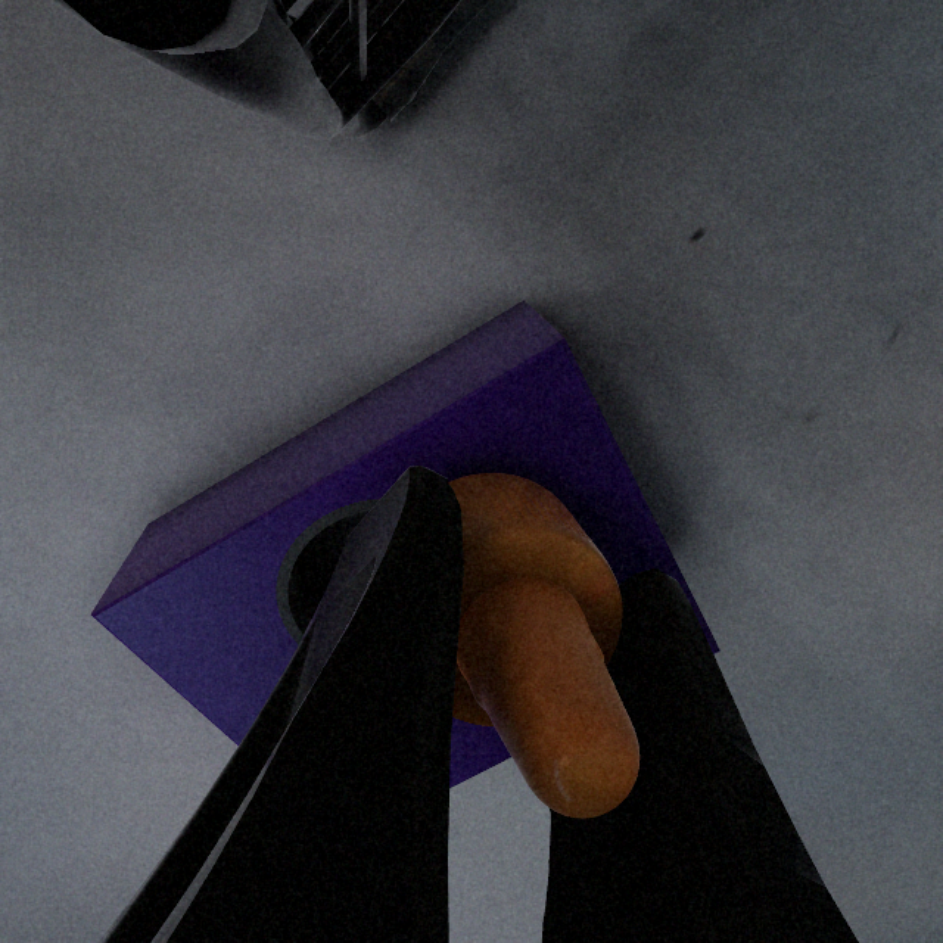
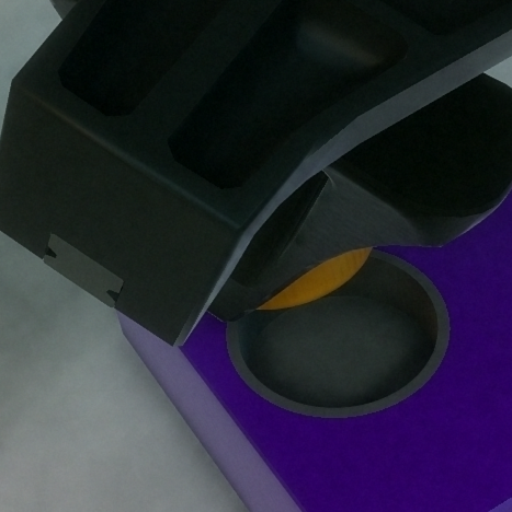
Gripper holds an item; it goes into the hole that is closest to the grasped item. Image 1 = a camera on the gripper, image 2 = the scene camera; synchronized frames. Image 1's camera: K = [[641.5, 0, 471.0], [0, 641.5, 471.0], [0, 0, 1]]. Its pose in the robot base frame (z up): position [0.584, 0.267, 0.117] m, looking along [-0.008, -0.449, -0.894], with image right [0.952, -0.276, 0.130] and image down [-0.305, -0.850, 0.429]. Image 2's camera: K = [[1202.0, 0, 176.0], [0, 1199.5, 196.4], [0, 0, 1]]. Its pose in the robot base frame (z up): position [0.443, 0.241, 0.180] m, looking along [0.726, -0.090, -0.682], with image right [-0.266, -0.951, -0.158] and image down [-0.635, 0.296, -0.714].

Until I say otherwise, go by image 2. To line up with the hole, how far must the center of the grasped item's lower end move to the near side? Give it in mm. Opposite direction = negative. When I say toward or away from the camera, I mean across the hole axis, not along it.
15
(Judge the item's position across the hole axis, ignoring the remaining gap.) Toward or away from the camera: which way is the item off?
Away from the camera
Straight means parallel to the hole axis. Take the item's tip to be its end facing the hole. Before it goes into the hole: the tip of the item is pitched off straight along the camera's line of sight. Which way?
Toward the lens
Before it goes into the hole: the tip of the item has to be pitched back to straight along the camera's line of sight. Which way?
Away from the lens
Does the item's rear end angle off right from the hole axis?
No
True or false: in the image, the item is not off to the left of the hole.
False
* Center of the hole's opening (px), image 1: (388, 594)
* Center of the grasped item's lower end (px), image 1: (483, 565)
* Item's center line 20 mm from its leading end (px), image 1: (519, 635)
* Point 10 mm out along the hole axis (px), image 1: (389, 633)
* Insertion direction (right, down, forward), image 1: [-0.13, -0.43, 0.89]
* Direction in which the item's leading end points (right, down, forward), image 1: [-0.21, -0.31, 0.93]
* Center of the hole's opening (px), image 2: (336, 326)
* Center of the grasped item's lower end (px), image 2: (283, 244)
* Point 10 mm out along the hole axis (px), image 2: (331, 284)
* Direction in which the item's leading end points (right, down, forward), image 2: [0.27, 0.75, 0.60]
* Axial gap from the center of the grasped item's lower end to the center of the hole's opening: 4 mm
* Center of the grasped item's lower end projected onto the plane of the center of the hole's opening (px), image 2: (286, 261)
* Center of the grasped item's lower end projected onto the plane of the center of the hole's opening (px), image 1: (479, 550)
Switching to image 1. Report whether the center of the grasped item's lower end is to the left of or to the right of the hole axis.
Right
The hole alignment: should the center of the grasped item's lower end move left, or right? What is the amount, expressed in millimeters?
16 mm left
